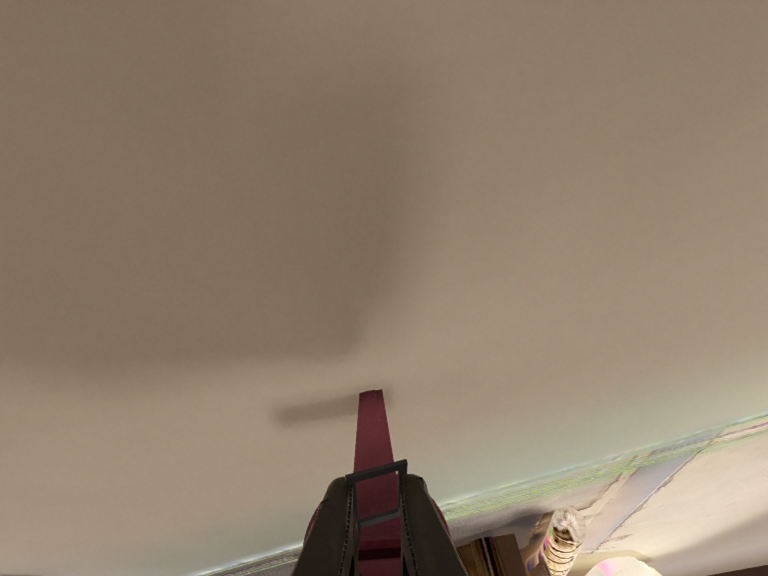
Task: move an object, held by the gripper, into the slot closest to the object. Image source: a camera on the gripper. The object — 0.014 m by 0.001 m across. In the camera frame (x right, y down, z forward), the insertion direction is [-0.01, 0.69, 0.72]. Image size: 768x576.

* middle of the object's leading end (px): (378, 520)
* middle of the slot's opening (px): (377, 549)
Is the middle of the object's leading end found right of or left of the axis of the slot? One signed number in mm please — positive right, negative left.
0.1
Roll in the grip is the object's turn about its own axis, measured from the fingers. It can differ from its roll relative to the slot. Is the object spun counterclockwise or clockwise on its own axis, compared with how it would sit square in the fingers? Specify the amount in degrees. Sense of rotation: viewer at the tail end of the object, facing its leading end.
15° counterclockwise
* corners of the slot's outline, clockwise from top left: (346, 542), (408, 538), (410, 557), (346, 561)
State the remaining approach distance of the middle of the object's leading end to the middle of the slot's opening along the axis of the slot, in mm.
Can't tell exactly when looking along the axis: probably 11 to 25 mm. A look from the side would settle it.
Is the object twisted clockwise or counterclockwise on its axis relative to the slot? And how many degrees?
13° counterclockwise
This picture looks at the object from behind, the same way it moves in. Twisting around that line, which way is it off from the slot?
Counterclockwise.
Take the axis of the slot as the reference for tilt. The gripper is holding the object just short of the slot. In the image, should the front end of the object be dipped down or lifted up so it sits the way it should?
up
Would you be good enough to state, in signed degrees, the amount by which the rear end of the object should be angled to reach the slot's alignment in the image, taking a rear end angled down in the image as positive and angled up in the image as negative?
+18°
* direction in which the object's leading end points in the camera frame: [0.01, 0.88, 0.47]
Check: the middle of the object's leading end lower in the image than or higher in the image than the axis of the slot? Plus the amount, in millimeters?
1.9 mm higher
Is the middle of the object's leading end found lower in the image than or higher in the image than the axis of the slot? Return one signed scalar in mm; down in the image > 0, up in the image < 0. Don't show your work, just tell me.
-1.9
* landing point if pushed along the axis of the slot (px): (378, 541)
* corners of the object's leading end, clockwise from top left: (349, 527), (404, 510), (406, 514), (350, 531)
